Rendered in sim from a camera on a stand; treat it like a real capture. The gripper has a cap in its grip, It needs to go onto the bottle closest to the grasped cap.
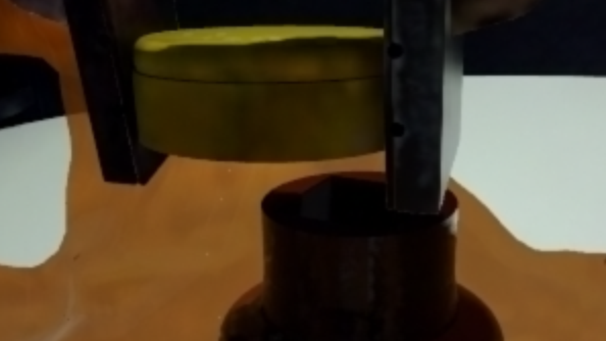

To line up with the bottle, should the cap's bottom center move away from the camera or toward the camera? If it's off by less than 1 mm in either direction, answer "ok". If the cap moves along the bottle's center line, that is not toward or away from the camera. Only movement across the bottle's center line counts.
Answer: Away
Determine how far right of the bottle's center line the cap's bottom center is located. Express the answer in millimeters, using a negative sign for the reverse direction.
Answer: -13.7
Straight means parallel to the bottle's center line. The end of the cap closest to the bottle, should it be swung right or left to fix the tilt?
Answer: It should be swung right.
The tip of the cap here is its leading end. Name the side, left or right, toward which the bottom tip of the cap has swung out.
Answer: left
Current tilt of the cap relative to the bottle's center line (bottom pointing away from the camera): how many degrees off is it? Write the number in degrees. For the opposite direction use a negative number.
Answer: -5
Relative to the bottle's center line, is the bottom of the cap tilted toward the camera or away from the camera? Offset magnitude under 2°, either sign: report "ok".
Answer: Toward
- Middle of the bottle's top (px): (358, 200)
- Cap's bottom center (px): (270, 134)
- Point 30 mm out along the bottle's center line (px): (359, 16)
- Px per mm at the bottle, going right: 6.0
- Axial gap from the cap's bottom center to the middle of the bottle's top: 14.9 mm
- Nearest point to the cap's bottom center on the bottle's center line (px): (358, 113)
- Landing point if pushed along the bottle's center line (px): (273, 226)
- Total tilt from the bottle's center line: 5°
